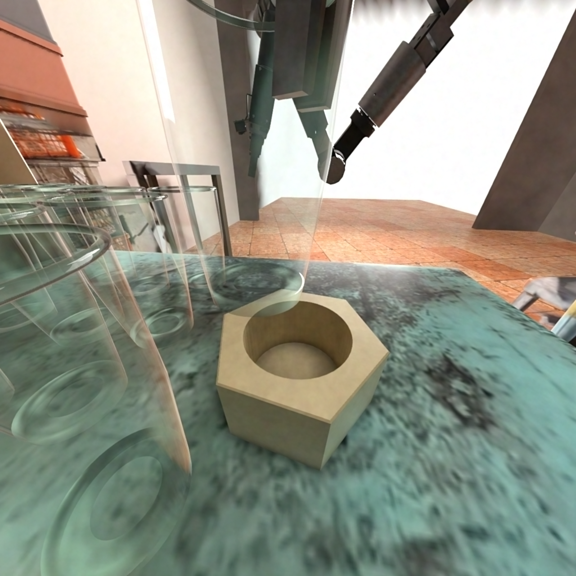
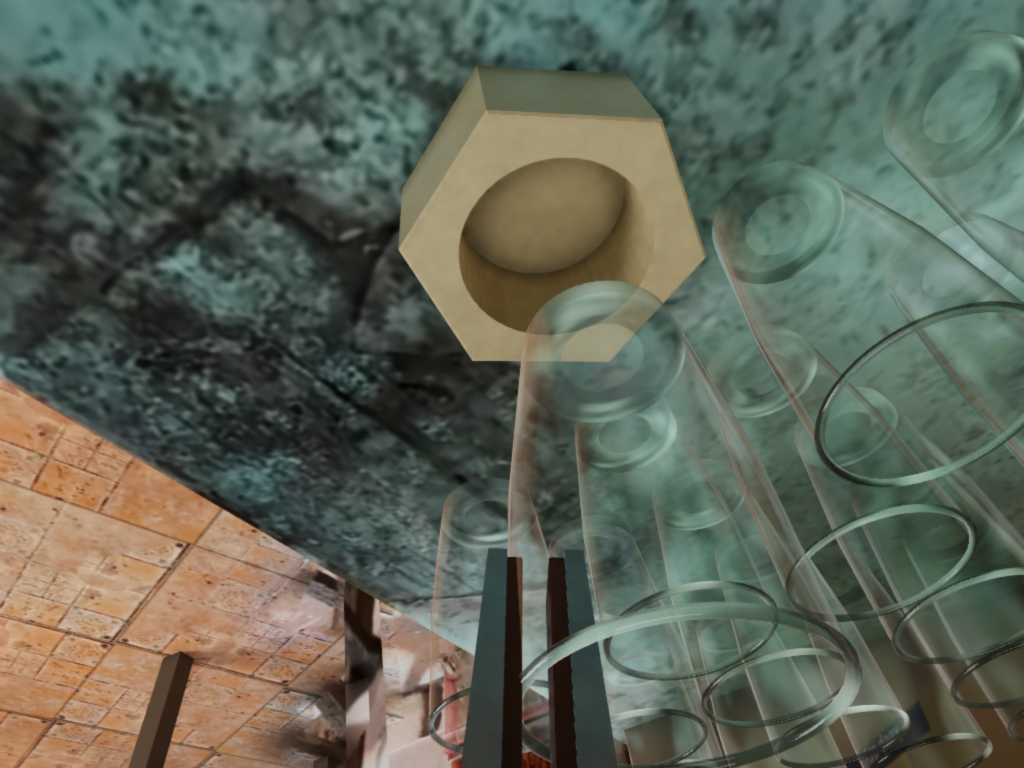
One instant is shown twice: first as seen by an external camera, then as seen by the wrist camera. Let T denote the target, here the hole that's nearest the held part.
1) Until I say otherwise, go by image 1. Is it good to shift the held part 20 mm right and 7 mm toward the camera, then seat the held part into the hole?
Not yet. Tilt the held part's rear end 2° left and 2° toward the camera, pivoting on its leading end. Then make that move, and guide it straight in.
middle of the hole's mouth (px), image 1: (297, 330)
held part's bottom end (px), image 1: (258, 291)
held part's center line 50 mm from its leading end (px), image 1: (254, 182)
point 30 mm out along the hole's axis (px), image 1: (299, 283)
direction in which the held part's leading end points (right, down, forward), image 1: [-0.04, 0.88, 0.47]
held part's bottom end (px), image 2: (599, 346)
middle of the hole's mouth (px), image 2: (557, 254)
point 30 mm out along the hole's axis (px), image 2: (573, 308)
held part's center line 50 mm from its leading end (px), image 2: (628, 470)
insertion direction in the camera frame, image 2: [-0.10, -0.63, 0.77]
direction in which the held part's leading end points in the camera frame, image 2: [-0.04, -0.63, 0.77]
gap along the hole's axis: 22 mm
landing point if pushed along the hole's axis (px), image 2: (585, 306)
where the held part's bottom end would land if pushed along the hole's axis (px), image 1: (260, 323)
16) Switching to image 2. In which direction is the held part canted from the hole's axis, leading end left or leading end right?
right
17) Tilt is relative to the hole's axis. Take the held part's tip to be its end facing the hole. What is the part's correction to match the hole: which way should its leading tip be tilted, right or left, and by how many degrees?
Left, 3 degrees
